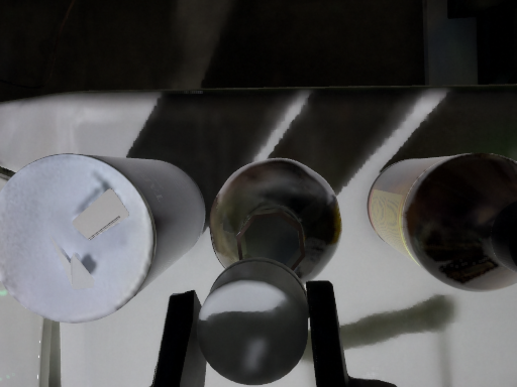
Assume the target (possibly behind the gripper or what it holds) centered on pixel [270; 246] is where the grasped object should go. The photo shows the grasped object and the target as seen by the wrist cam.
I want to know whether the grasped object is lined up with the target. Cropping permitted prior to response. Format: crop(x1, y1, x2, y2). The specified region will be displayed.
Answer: crop(130, 137, 380, 387)
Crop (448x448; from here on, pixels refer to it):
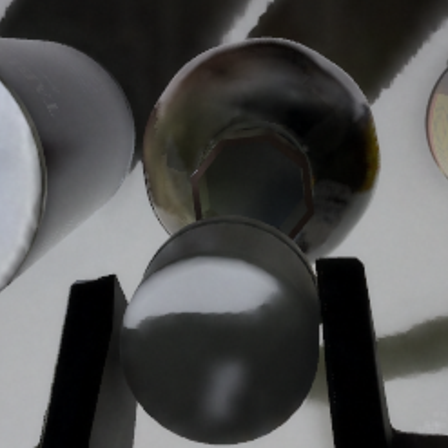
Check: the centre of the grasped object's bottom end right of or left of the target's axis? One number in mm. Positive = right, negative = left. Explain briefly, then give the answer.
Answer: Leading end at x=230, y=303, target at x=251, y=195
Gap along the axis ≈ 24.6 mm
Pushed straight on, it lands at x=238, y=265
Its miss has a component of 13.9 px left
Scale that way ≈ 4.97 px/mm
Offset = 13.9 / 4.97 = 2.8 mm
=> -2.8
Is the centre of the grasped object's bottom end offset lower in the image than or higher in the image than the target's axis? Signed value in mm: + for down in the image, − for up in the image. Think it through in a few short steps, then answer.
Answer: Leading end at x=230, y=303, target at x=251, y=195
Gap along the axis ≈ 24.6 mm
Pushed straight on, it lands at x=238, y=265
Its miss has a component of 70.0 px down in the image
Scale that way ≈ 4.91 px/mm
Offset = 70.0 / 4.91 = 14.3 mm
=> 14.3
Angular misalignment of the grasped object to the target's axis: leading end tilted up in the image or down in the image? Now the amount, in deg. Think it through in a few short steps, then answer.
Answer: Leading end at x=230, y=303
20 mm back along its center line: x=219, y=352
If it were straight, that would be at x=221, y=346
The difference has a component of 6.2 px down in the image
At about 6.74 px/mm, that's 6.2 / 6.74 = 0.9 mm
Its rear end leans asin(0.9 / 20) = 3° that way, so its leading end points up in the image
=> 3 degrees up
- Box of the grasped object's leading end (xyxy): [141, 215, 320, 389]
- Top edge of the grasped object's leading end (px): x=229, y=214
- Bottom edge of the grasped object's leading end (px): x=230, y=390
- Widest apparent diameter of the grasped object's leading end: 181 px
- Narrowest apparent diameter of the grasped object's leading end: 173 px
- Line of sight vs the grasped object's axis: 21 degrees
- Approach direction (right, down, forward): [0.06, -0.05, 1.00]
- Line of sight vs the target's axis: 10 degrees
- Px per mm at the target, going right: 5.0
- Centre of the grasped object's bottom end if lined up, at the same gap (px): x=246, y=220
